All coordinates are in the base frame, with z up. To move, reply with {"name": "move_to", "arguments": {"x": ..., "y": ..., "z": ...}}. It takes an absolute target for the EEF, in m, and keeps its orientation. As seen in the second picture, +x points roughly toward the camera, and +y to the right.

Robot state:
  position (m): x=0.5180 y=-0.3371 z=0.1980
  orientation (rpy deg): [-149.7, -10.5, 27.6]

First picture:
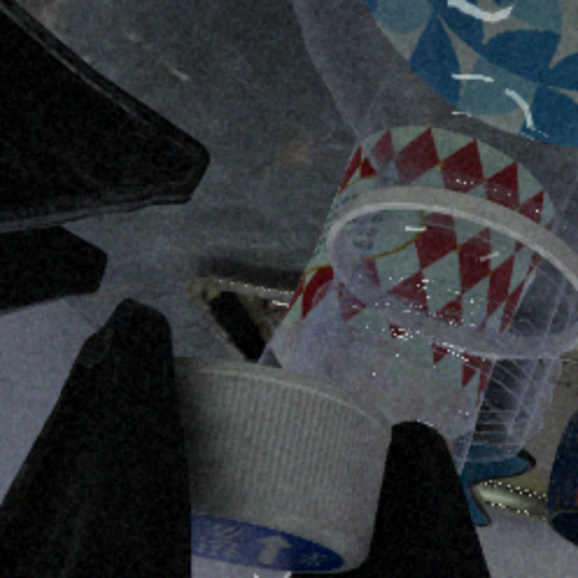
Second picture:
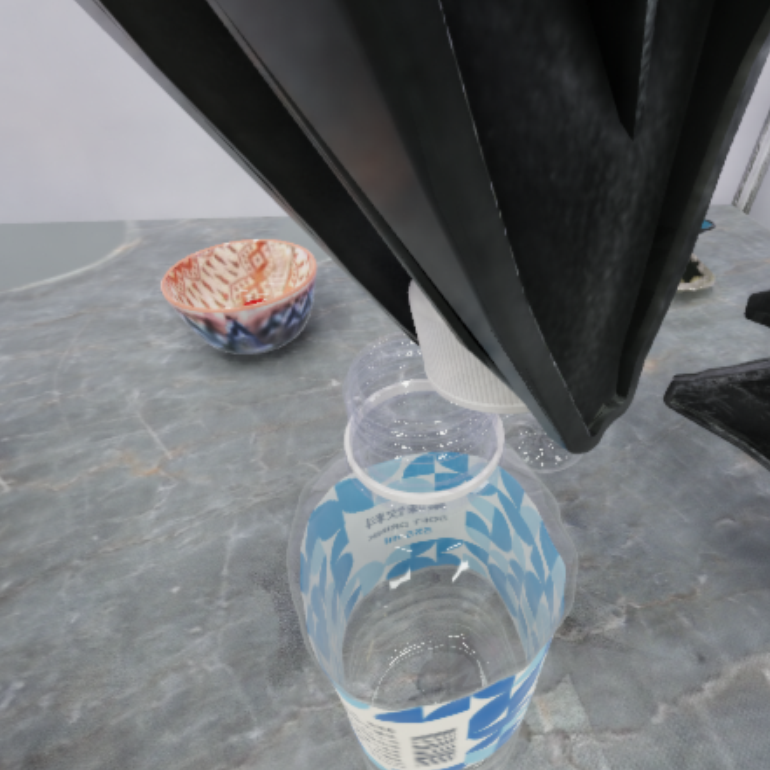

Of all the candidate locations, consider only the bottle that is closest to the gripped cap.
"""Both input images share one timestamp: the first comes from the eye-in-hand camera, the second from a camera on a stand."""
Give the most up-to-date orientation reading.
[-149.7, -10.5, 27.6]
